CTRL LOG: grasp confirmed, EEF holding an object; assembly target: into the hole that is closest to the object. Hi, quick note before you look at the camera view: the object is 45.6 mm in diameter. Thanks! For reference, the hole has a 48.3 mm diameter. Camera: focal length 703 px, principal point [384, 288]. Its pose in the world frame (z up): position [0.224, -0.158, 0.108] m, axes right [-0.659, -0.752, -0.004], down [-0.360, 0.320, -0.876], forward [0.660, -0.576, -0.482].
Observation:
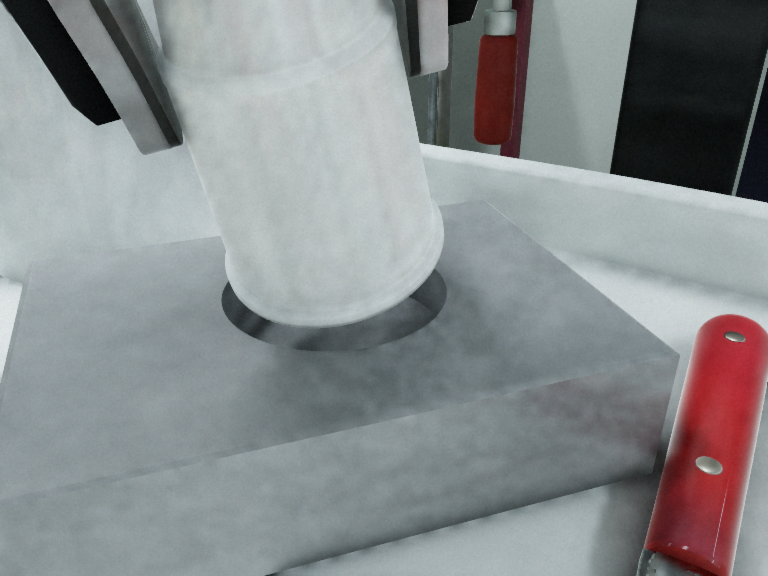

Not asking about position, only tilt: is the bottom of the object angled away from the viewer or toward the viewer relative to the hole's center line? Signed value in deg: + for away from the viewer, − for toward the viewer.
17
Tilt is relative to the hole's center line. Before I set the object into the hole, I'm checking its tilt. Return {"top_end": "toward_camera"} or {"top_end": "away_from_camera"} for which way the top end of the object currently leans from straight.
{"top_end": "toward_camera"}
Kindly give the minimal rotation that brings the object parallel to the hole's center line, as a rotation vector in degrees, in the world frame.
[18, 7, 0]
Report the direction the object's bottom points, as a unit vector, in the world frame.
[0.13, -0.31, -0.94]
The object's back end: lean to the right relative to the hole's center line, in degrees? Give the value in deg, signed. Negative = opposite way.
-10
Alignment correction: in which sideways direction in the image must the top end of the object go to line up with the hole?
Right
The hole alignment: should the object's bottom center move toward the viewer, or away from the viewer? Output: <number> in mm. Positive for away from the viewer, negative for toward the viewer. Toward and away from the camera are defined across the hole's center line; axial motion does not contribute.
0.7
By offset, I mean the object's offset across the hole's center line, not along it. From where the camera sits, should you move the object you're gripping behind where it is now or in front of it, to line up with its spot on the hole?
Behind
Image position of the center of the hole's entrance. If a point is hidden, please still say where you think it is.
[335, 288]
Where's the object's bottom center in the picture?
[335, 245]
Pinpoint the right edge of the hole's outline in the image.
[445, 284]
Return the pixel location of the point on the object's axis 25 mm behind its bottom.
[307, 146]
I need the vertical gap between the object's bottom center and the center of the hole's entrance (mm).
10.7 mm
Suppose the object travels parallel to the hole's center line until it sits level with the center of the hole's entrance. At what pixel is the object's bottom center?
[337, 290]
